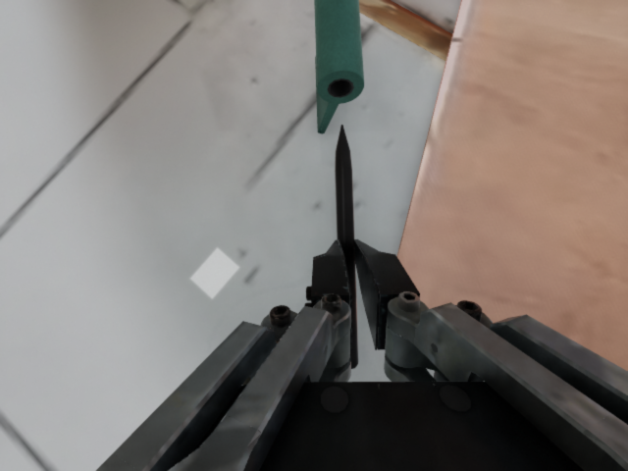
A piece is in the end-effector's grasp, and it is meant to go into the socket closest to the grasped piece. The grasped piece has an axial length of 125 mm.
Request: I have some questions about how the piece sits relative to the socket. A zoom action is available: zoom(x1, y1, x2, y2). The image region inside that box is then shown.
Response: zoom(260, 50, 400, 190)
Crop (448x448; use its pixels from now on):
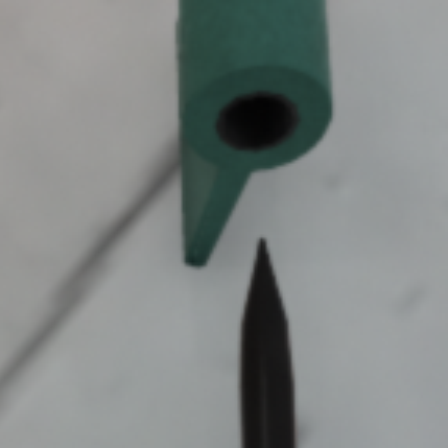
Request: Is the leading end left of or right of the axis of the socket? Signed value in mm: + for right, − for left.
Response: -0.2
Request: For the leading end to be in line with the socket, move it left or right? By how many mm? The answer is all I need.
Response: Right, 0.2 mm
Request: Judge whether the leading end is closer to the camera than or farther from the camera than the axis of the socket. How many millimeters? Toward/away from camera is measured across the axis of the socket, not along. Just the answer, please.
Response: Closer, 1.7 mm
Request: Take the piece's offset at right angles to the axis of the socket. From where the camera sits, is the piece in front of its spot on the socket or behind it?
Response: in front
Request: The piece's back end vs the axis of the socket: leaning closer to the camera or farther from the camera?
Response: Farther
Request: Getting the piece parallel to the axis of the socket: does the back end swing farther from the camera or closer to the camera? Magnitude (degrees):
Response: Closer, 8.6 deg
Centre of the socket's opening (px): [257, 123]
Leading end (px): [261, 239]
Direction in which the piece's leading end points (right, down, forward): [-0.03, -1.00, 0.01]
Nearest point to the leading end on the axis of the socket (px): [263, 245]
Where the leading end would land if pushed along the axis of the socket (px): [255, 115]
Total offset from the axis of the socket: 1.8 mm
